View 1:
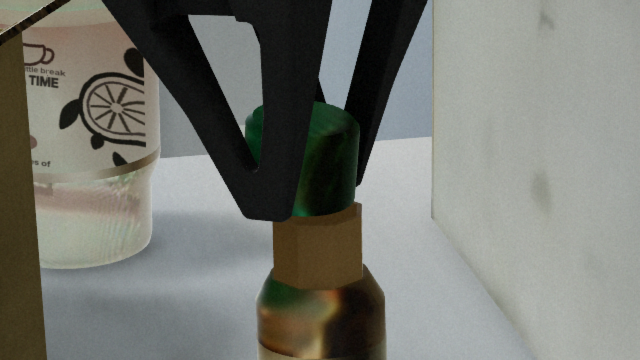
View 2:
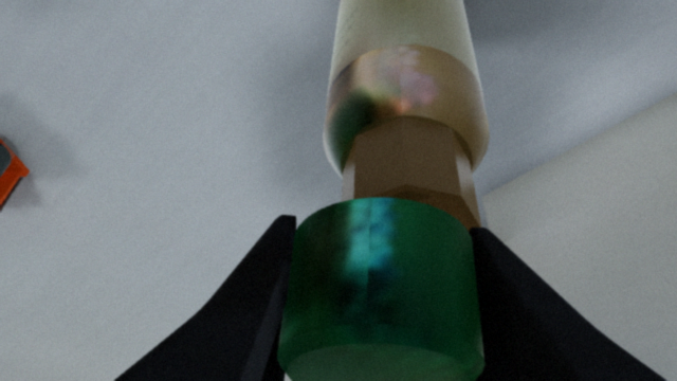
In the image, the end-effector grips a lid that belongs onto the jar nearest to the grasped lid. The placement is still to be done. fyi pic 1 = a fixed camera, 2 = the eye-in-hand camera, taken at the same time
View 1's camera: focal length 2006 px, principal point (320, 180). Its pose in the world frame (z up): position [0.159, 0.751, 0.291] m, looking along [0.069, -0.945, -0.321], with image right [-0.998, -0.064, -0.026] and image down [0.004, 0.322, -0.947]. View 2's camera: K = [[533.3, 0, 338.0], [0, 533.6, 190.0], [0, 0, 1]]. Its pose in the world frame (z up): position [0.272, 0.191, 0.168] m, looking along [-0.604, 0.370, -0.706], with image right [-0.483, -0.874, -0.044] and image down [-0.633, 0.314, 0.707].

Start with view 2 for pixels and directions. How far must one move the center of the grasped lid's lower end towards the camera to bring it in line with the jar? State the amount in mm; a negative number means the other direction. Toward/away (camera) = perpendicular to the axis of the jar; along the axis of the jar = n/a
-3.1
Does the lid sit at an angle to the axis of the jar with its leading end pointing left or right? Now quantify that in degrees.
Right, 1°
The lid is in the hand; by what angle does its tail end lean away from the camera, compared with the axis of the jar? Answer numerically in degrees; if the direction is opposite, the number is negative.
7
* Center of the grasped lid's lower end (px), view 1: (298, 193)
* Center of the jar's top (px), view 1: (317, 209)
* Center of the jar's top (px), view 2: (409, 234)
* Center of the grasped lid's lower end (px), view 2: (381, 249)
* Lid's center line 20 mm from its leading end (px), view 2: (382, 360)
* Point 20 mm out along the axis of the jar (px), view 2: (415, 327)
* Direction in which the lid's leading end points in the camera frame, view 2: [0.05, -0.79, 0.61]
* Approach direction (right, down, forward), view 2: [0.04, -0.71, 0.71]
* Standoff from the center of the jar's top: 6.1 mm
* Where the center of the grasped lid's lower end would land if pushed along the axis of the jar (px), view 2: (381, 224)
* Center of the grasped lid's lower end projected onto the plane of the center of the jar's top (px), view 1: (298, 214)
